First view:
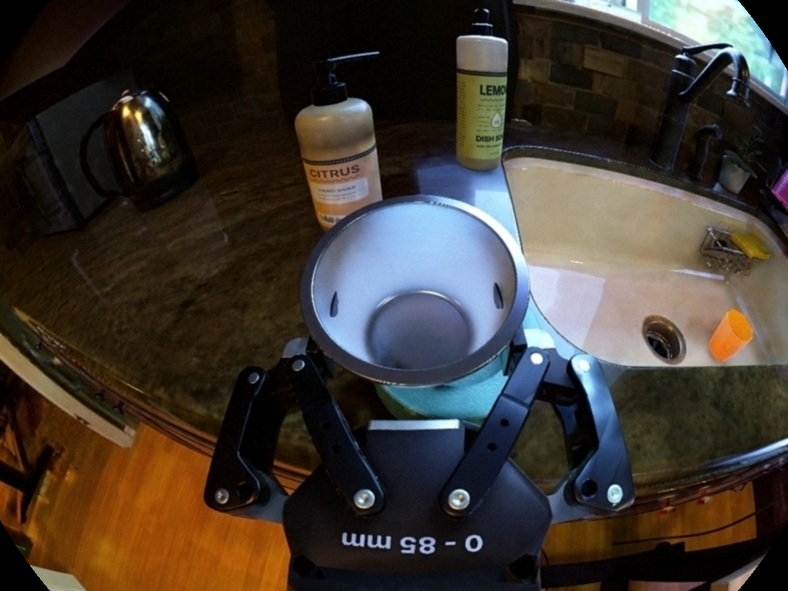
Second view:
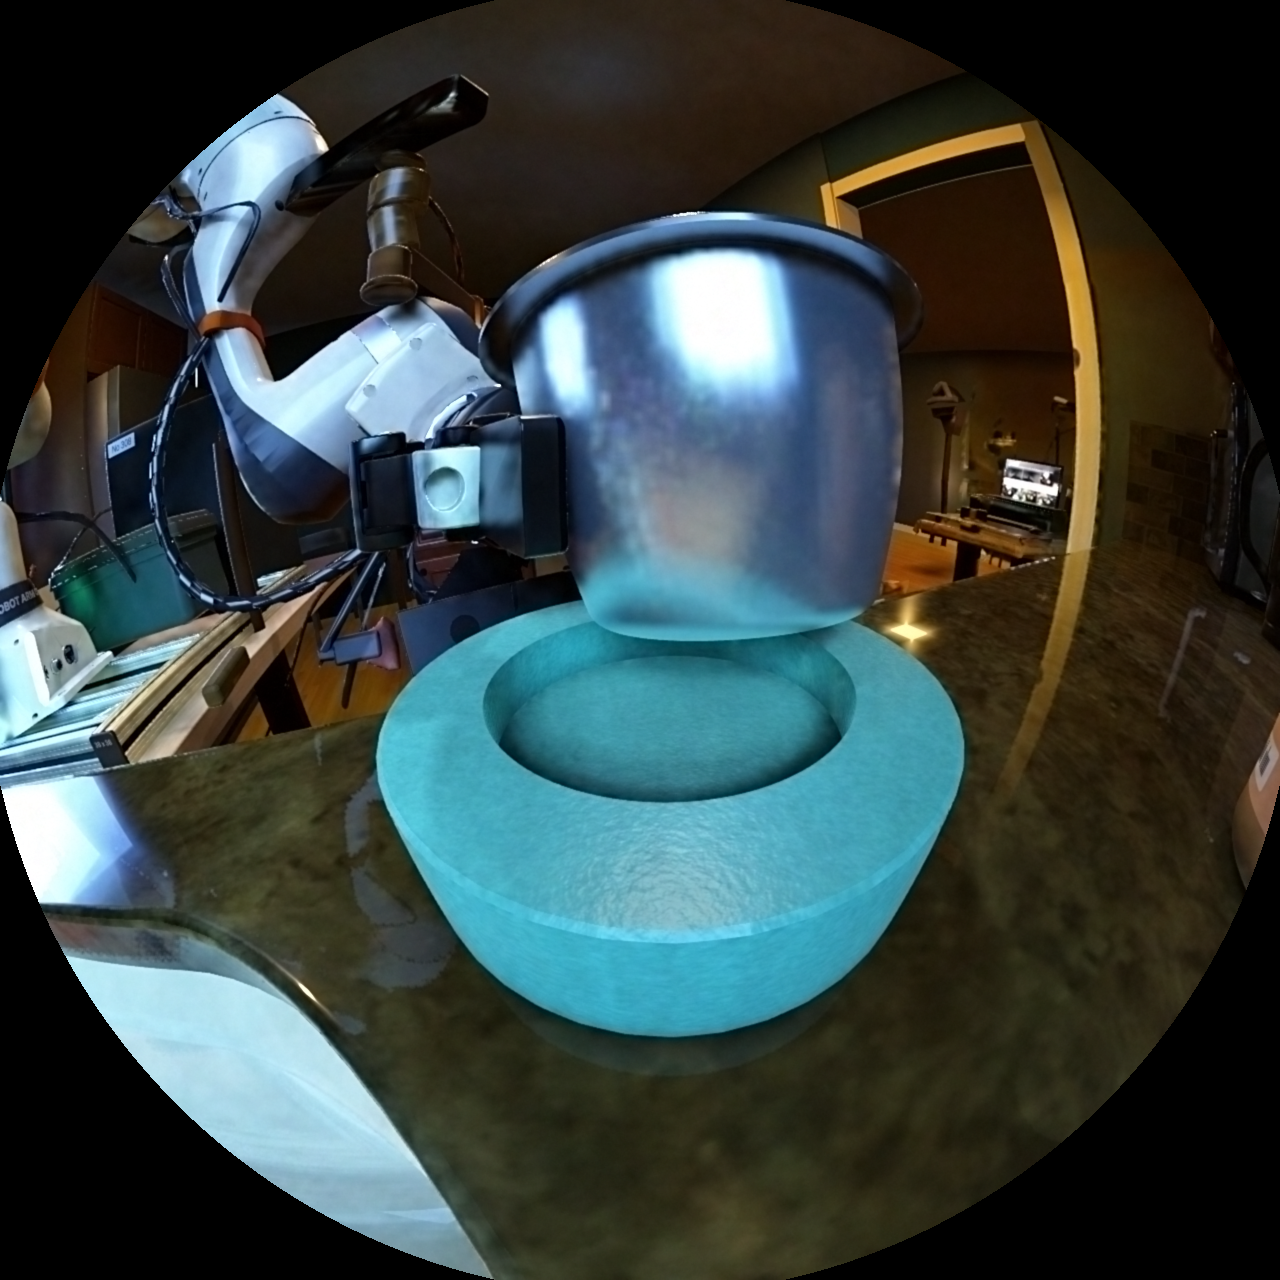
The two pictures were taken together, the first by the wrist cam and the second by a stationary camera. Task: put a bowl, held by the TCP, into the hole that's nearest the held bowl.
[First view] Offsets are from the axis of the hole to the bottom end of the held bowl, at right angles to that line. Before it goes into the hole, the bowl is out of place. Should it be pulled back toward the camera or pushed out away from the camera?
Pushed out
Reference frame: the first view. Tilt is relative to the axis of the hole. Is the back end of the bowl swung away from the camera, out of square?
No
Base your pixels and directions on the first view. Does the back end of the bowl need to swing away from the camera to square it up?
Yes
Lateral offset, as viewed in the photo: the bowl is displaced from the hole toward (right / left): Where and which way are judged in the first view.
Left
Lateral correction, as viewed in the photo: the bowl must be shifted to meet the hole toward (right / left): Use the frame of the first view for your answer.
Right
